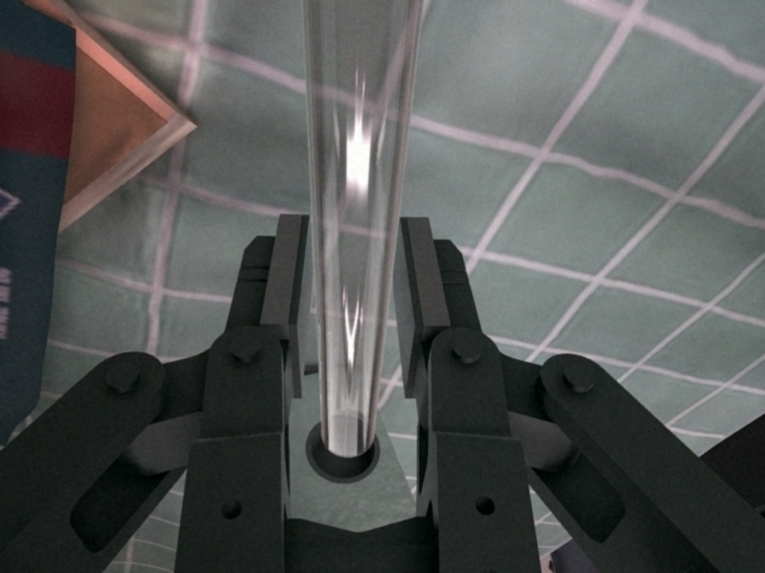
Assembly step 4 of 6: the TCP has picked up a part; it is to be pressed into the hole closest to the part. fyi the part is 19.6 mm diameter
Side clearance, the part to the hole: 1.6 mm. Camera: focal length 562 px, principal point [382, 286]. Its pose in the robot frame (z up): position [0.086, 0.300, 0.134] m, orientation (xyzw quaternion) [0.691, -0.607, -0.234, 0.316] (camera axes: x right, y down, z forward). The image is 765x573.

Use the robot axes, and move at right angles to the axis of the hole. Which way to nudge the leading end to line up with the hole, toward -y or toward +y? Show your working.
Move to the right ≈ -0.5 mm, along [0.00, -0.98, 0.21]
Move further from the camera ≈ -4.8 mm, along [0.00, -0.21, -0.98]
y: -0.5 × -0.98 + -4.8 × -0.21 = 1.5 mm
=> +y

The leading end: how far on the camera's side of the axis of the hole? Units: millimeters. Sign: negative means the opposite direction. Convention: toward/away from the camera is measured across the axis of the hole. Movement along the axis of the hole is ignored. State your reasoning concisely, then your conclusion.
Leading end at [348, 432], hole at [343, 447]
Gap along the axis ≈ 2.7 mm
Pushed straight in, it lands at [347, 436]
Its miss has a component of 12.0 px further from the camera
Scale that way ≈ 2.51 px/mm
Offset = 12.0 / 2.51 = 4.8 mm
=> -4.8

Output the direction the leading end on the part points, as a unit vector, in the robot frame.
[-0.99, -0.10, -0.07]

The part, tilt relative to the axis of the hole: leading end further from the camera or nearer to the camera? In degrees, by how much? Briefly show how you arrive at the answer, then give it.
Leading end at [348, 432]
50 mm back along its center line: [350, 357]
If it were straight, that would be at [366, 348]
The difference has a component of 11.5 px nearer to the camera
At about 2.68 px/mm, that's 11.5 / 2.68 = 4.3 mm
Its tail end leans asin(4.3 / 50) = 5° that way, so its leading end points further from the camera
=> 5 degrees further

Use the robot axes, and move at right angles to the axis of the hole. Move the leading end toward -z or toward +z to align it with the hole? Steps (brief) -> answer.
Move to the right ≈ -0.5 mm, along [0.00, -0.98, 0.21]
Move further from the camera ≈ -4.8 mm, along [0.00, -0.21, -0.98]
z: -0.5 × 0.21 + -4.8 × -0.98 = 4.6 mm
=> +z

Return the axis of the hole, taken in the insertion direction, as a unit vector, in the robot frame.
[-1.00, 0.00, 0.00]

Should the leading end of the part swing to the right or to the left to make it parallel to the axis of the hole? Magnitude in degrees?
5 degrees left

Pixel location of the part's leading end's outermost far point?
[353, 408]

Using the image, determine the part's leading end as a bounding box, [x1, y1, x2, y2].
[320, 408, 375, 458]

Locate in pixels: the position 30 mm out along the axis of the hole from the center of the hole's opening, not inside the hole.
[353, 402]

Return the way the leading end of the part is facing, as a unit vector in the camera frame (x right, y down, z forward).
[-0.06, 0.64, 0.76]

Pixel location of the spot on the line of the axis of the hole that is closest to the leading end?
[344, 444]
